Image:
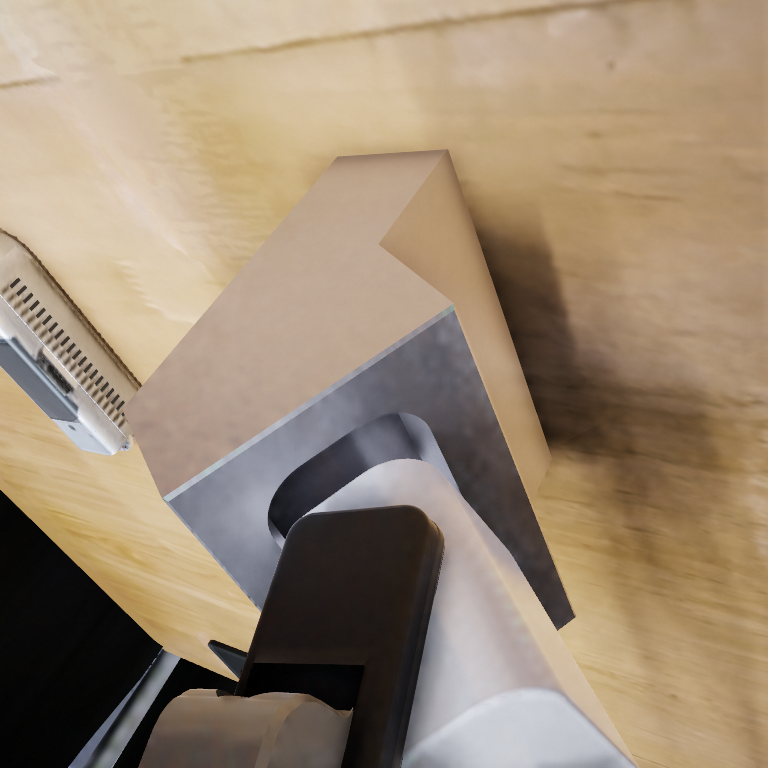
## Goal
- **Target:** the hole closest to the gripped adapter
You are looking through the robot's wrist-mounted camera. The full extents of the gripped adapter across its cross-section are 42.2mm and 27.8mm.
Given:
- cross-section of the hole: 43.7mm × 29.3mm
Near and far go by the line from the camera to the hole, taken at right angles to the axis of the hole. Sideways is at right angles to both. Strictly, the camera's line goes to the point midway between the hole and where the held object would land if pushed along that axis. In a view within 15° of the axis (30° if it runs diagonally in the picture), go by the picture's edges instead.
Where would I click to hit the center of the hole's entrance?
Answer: (381, 530)
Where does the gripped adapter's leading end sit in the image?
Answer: (405, 560)
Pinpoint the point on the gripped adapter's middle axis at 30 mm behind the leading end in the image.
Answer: (477, 718)
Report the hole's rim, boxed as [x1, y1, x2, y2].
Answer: [269, 413, 476, 630]
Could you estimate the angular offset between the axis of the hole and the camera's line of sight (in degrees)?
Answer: 49°
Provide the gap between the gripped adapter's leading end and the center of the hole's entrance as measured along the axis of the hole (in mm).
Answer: 5.0 mm
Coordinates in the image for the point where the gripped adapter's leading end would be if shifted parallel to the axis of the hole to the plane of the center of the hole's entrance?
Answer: (391, 541)
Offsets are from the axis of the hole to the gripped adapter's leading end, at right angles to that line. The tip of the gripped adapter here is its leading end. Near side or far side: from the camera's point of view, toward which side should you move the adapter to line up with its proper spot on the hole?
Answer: Near side
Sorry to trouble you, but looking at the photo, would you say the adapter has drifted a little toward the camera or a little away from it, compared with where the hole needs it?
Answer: away
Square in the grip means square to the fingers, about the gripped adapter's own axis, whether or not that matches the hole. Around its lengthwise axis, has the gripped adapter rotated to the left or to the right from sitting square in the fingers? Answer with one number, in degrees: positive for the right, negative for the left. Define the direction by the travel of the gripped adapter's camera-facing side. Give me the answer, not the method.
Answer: -1
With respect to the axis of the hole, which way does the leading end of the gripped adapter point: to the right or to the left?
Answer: right
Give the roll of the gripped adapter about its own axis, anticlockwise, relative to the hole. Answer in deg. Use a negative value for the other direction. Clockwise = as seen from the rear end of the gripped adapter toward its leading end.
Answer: +10
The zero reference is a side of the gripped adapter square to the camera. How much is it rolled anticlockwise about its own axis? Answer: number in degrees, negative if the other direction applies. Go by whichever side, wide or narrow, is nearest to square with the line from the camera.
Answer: +15
